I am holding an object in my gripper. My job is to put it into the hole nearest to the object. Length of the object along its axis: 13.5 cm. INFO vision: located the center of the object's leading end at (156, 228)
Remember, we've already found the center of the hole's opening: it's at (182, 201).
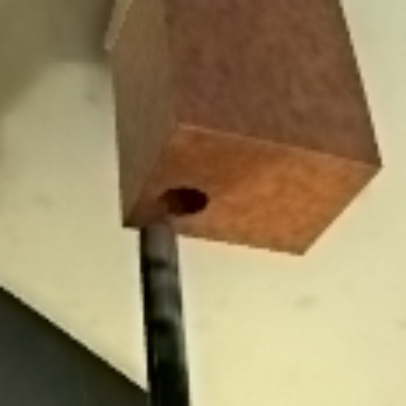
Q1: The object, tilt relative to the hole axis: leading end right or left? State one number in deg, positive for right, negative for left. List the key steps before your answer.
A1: Leading end at (156, 228)
30 mm back along its center line: (167, 350)
If it were straight, that would be at (165, 350)
The difference has a component of 1.9 px right
At about 4.92 px/mm, that's 1.9 / 4.92 = 0.4 mm
Its rear end leans asin(0.4 / 30) = 1° that way, so its leading end points left
So: -1

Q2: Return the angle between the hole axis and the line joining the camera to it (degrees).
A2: 55 deg

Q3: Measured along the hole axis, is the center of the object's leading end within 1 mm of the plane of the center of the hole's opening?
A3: No

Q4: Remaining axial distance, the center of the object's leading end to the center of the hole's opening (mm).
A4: 3.9 mm

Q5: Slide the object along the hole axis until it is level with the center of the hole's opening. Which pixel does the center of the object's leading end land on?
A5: (155, 214)
